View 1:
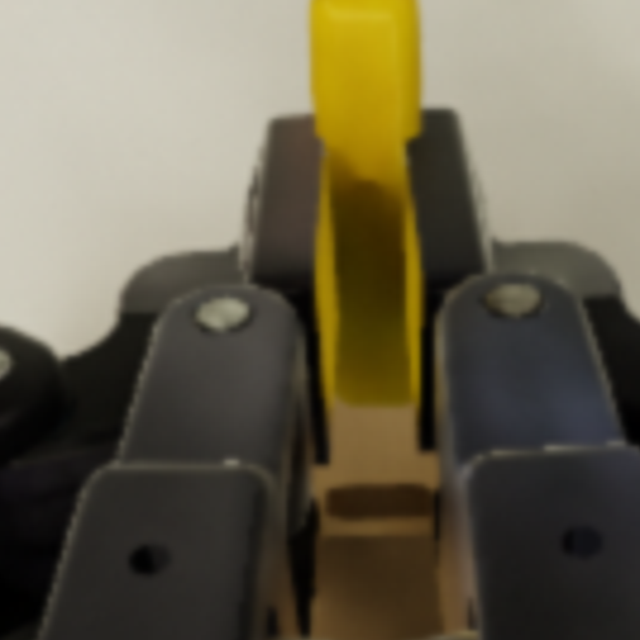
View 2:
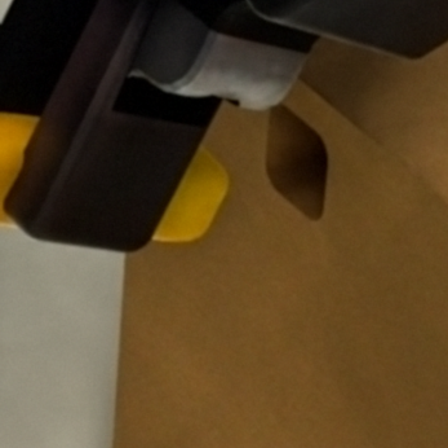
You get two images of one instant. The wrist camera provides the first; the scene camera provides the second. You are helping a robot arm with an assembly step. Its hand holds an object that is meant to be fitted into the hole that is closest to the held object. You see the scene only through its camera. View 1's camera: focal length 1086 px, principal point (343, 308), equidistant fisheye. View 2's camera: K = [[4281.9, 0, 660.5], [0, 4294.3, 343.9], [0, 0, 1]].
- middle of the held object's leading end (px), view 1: (379, 388)
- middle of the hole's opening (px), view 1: (380, 501)
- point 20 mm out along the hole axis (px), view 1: (377, 352)
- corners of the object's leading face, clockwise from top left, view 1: (340, 364), (423, 365), (420, 414), (333, 413)
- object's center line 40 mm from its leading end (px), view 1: (367, 92)
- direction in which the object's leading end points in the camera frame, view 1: [0.05, 0.86, 0.51]
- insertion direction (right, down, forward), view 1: [0.02, 0.99, 0.16]
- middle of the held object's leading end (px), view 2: (201, 189)
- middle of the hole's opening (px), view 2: (296, 161)
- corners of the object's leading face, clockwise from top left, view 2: (197, 133), (240, 178), (205, 246), (163, 200)
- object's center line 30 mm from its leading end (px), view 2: (28, 171)
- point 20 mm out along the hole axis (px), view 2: (171, 197)
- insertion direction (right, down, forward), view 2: [0.78, -0.26, 0.57]
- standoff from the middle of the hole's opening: 0.0152 m
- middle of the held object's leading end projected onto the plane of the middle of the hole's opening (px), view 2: (295, 163)
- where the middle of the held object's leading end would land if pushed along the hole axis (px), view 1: (381, 500)
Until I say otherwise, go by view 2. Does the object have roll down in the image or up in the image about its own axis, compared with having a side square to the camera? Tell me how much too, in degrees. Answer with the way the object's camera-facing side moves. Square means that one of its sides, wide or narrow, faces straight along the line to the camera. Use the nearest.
down, 30 degrees
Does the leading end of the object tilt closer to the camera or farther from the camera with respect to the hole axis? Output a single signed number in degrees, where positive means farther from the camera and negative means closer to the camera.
15
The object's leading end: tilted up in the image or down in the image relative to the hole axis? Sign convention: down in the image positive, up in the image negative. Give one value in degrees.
16
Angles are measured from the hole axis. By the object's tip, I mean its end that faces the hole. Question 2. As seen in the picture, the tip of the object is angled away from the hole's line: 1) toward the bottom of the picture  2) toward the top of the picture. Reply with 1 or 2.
1
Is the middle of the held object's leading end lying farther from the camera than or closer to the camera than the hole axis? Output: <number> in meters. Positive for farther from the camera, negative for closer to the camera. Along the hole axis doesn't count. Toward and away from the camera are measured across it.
0.0003
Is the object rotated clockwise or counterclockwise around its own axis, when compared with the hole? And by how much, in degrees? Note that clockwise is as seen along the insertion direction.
clockwise, 6 degrees
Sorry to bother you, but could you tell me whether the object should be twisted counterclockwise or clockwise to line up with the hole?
Counterclockwise
